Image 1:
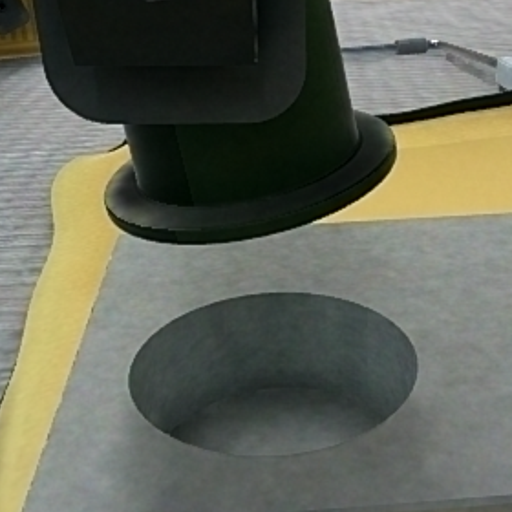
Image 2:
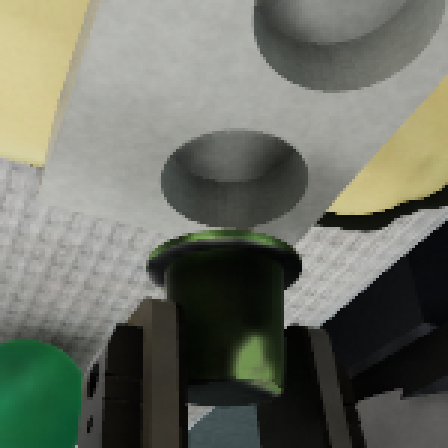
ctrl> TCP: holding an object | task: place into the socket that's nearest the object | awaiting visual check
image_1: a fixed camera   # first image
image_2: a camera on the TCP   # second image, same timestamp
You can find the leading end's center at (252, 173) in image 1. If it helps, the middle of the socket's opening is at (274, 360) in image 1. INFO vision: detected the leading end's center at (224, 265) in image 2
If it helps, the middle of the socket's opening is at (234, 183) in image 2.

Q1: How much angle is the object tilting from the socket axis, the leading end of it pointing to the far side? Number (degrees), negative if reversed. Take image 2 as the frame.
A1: -9
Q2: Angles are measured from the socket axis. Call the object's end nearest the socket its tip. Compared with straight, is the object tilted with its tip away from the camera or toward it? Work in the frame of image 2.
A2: It's tilted with its tip toward the camera.
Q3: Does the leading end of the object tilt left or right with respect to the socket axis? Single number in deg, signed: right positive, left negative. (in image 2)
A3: +1
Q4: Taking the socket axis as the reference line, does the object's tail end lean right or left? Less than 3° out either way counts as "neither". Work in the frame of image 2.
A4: neither
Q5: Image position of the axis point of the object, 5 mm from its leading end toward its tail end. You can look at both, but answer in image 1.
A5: (243, 134)
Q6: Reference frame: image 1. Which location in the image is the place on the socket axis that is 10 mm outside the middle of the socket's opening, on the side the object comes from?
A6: (270, 291)
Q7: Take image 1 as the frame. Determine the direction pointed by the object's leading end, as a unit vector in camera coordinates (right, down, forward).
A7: [0.17, 0.86, 0.48]
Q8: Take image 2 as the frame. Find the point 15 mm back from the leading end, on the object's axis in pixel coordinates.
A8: (225, 330)
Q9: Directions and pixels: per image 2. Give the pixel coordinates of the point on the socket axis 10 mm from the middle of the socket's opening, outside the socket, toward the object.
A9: (236, 215)
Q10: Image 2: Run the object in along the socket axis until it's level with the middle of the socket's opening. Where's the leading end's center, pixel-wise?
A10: (222, 184)
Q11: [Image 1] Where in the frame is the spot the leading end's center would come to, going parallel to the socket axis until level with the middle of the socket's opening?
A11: (263, 349)
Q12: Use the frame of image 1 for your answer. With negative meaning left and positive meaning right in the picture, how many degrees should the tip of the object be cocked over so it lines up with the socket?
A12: -9°
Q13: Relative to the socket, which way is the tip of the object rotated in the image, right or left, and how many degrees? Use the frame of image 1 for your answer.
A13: Right, 9 degrees
